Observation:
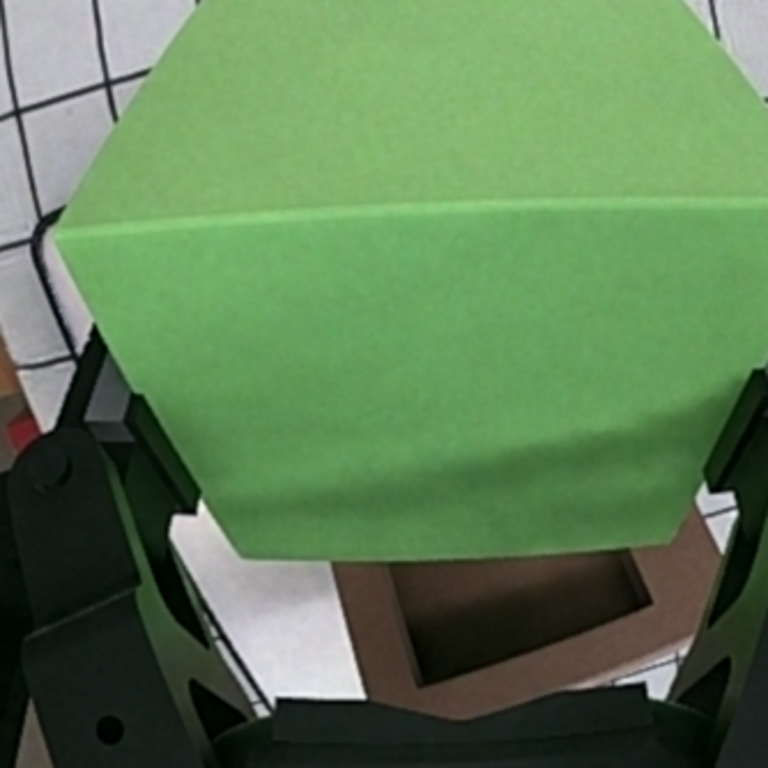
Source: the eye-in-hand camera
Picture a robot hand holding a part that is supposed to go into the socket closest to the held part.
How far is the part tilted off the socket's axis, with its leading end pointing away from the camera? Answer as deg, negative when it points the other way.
-3.8
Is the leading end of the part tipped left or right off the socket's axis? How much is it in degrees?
7.0 degrees left
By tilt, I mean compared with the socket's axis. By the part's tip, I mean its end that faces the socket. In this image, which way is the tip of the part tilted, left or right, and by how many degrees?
Left, 7.0 degrees
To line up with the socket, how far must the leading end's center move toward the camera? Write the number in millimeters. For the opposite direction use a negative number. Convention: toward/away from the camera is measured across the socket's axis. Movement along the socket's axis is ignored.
-3.2
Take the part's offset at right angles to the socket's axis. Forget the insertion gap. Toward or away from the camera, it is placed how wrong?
Too much toward the camera
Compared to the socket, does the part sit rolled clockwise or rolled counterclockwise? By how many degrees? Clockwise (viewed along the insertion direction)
14.7 degrees clockwise
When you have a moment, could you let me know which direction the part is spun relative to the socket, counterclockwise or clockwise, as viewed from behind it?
Clockwise
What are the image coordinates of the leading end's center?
(448, 387)
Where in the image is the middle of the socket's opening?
(497, 541)
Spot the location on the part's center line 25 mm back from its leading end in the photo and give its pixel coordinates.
(444, 294)
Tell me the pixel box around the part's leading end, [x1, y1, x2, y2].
[240, 255, 672, 563]
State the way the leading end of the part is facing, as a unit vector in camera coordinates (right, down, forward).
[0.01, 0.68, 0.74]
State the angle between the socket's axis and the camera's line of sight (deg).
19.5
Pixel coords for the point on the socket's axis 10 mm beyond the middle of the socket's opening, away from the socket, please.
(495, 531)
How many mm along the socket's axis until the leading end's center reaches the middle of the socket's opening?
99.6 mm
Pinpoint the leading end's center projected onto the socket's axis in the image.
(459, 370)
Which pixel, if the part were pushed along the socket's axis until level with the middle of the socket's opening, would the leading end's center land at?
(491, 552)
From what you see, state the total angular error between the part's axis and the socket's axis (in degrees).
7.9
